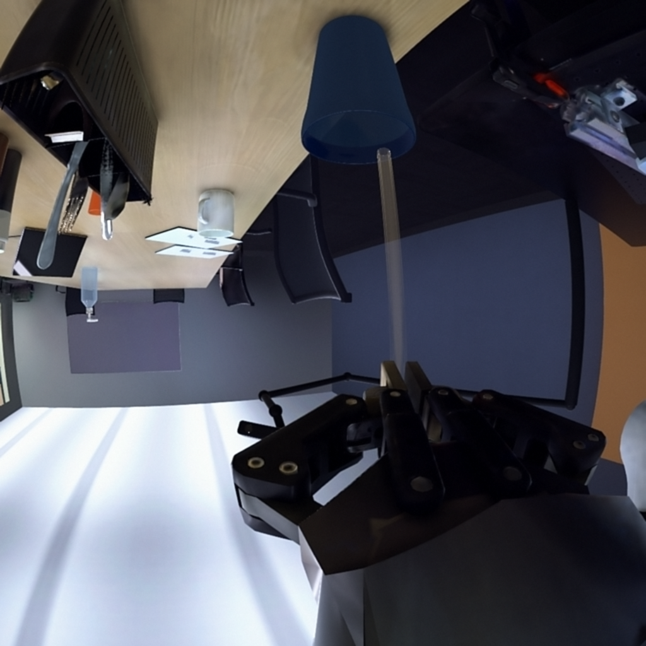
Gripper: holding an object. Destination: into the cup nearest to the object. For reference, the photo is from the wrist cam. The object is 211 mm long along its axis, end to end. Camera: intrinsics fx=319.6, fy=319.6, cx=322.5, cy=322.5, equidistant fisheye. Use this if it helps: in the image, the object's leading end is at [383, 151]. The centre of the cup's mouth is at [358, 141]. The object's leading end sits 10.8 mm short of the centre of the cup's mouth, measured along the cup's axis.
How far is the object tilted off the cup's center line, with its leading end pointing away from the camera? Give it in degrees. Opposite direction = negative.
17
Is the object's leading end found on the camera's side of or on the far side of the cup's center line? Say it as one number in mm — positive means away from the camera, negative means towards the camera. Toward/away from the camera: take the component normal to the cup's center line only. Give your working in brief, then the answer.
Leading end at [383, 151], cup at [358, 141]
Gap along the axis ≈ 10.8 mm
Pushed straight in, it lands at [382, 139]
Its miss has a component of 1.1 px towards the camera
Scale that way ≈ 0.63 px/mm
Offset = 1.1 / 0.63 = 1.7 mm
Final answer: -1.7
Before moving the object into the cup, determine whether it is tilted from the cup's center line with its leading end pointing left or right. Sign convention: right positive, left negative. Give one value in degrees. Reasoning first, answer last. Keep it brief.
Leading end at [383, 151]
50 mm back along its center line: [389, 206]
If it were straight, that would be at [387, 216]
The difference has a component of 2.0 px right
At about 1.49 px/mm, that's 2.0 / 1.49 = 1.3 mm
Its back end leans asin(1.3 / 50) = 1° that way, so its leading end points left
Final answer: -1
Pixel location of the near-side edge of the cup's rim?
[354, 111]
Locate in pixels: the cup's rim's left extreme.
[304, 145]
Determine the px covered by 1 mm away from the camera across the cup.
0.6
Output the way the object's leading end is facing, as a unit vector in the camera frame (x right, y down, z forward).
[0.02, -0.97, 0.23]
